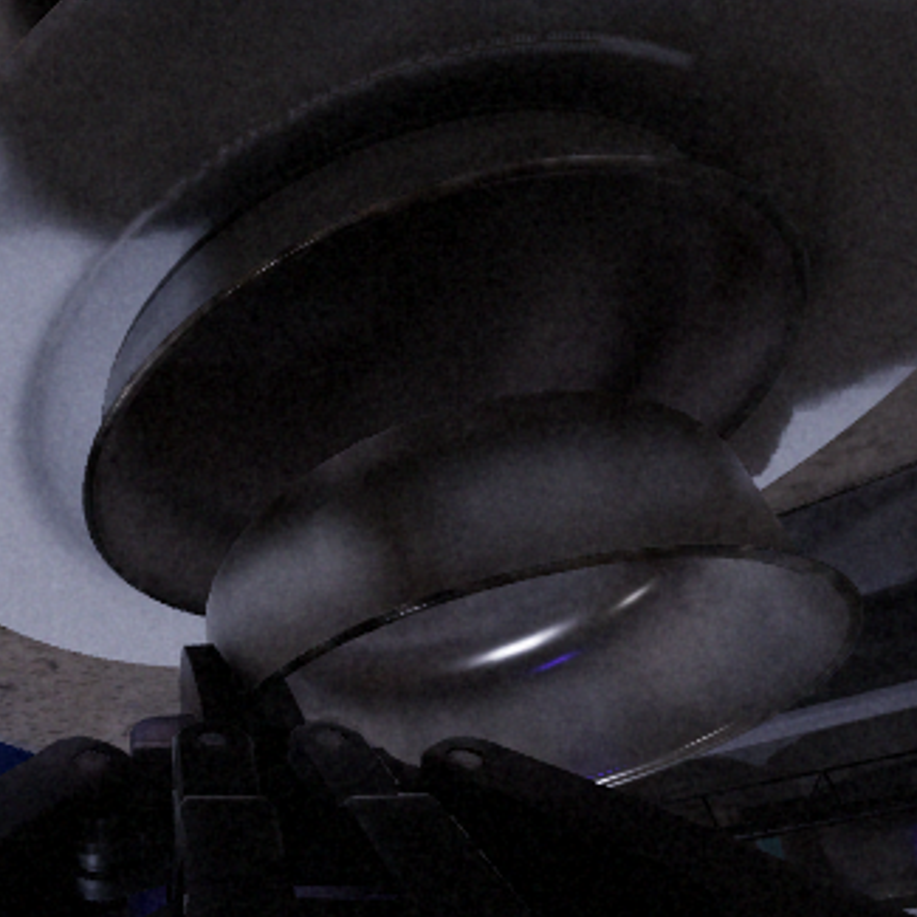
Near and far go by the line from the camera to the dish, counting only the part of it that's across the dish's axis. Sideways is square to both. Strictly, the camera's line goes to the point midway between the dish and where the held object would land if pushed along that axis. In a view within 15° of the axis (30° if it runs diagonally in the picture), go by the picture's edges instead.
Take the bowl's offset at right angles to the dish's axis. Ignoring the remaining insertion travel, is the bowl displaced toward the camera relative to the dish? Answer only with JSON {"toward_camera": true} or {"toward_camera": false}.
{"toward_camera": false}

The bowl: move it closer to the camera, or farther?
Closer

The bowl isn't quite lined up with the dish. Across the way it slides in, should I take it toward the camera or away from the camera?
toward

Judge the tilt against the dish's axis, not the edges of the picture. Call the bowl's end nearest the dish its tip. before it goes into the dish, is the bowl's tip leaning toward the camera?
no
